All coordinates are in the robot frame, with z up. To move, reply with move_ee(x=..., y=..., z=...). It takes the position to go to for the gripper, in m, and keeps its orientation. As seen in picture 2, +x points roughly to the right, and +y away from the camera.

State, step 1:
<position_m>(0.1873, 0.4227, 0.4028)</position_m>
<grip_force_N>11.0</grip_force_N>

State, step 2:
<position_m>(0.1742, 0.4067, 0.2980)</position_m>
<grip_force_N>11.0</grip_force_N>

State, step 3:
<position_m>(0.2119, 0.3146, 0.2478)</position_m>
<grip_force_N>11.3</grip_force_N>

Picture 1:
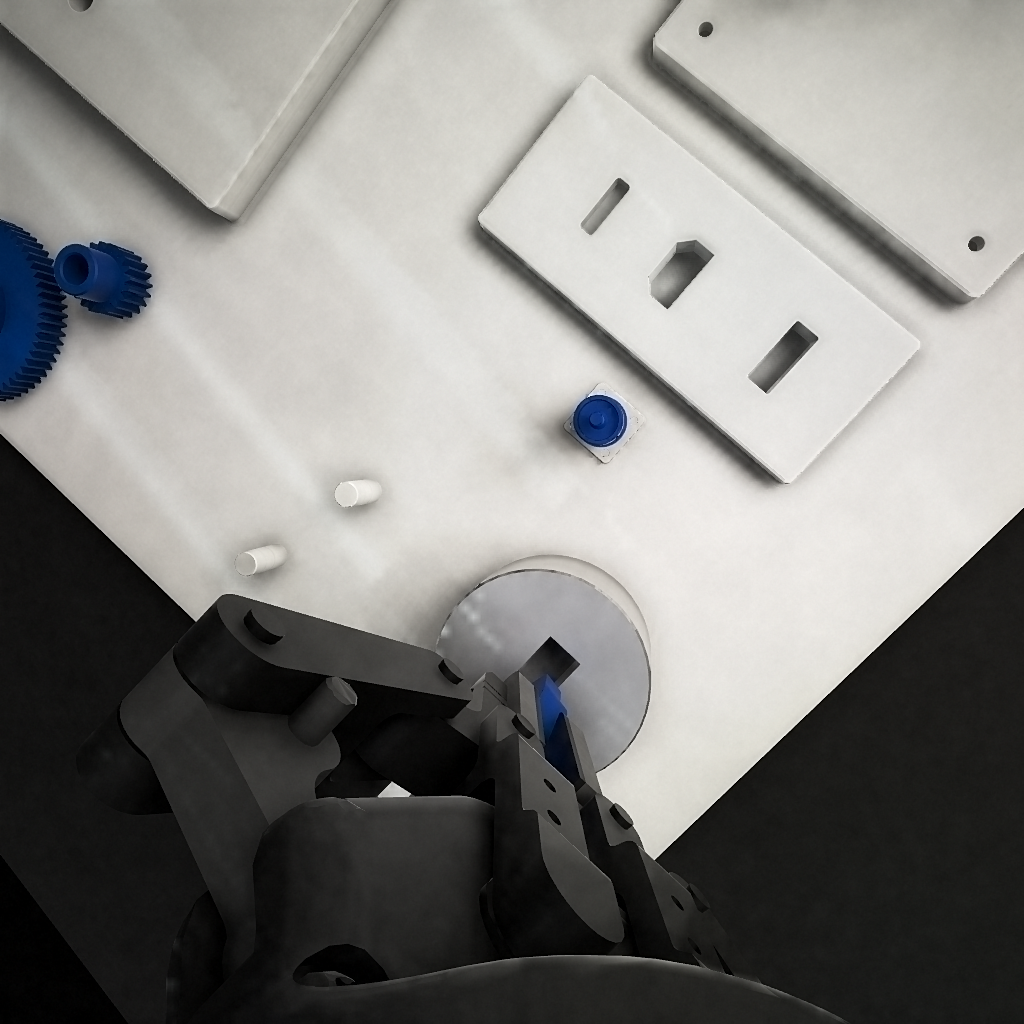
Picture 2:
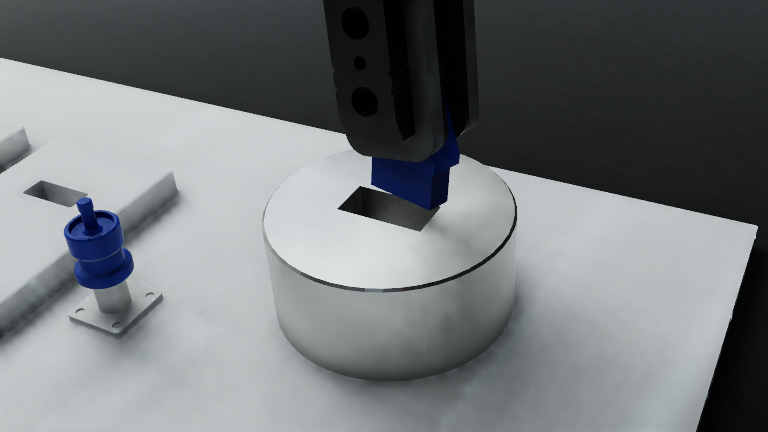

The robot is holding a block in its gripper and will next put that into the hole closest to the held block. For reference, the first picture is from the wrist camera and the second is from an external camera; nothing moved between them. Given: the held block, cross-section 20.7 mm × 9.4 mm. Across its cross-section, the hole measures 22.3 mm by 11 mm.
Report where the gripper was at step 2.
(0.1742, 0.4067, 0.2980)

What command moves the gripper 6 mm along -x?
move_ee(x=0.2059, y=0.3146, z=0.2478)
